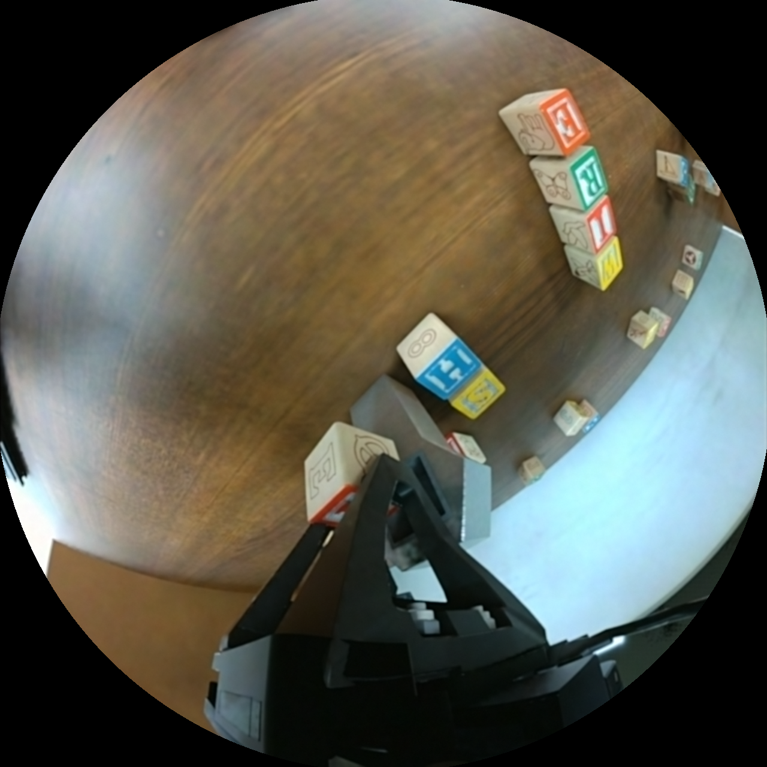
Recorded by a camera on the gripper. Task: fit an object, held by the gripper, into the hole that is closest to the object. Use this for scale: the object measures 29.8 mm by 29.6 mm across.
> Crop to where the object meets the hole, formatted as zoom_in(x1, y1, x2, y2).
zoom_in(260, 370, 480, 590)
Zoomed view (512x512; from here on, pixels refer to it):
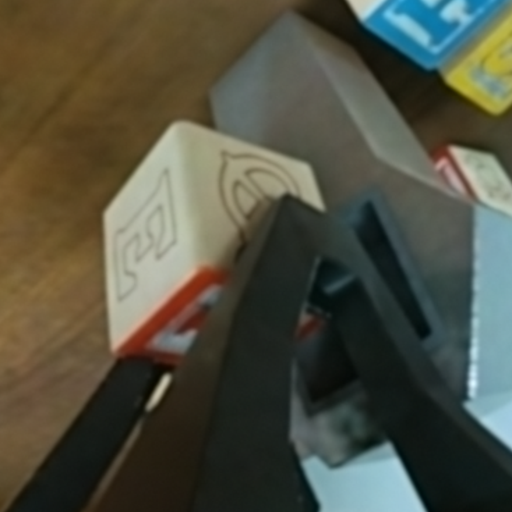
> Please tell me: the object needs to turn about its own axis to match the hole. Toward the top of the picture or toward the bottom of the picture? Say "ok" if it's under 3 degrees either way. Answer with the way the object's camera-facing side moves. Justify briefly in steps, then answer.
Across its leading end, its midline runs from (268, 210) to (303, 339)
Matched to the hole, that would run from (268, 210) to (303, 340)
So it's rolled about 0°
Final answer: ok
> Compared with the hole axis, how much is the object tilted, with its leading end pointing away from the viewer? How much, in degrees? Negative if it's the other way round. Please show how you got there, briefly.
If it were straight, the object would be seen about 45° from end-on
It's seen about 53° from end-on
Its rear end leans 53 - 45 = 8° away from the viewer, so its leading end points toward the viewer
Final answer: -8
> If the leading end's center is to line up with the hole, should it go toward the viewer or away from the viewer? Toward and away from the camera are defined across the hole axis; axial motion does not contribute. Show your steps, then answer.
Leading end at (284, 271), hole at (341, 303)
Gap along the axis ≈ 12.3 mm
Pushed straight in, it lands at (327, 279)
Its miss has a component of 18.6 px away from the viewer
Scale that way ≈ 3.85 px/mm
Offset = 18.6 / 3.85 = 4.8 mm
Final answer: toward
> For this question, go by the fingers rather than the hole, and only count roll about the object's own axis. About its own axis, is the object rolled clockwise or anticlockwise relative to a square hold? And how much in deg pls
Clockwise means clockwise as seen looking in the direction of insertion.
anticlockwise, 1 degree
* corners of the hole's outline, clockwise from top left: (269, 277), (370, 198), (433, 333), (312, 404)
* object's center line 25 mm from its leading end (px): (166, 243)
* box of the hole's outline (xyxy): [269, 198, 433, 404]
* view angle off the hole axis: 40 degrees
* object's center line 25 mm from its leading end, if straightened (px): (176, 247)
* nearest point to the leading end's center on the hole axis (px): (298, 297)
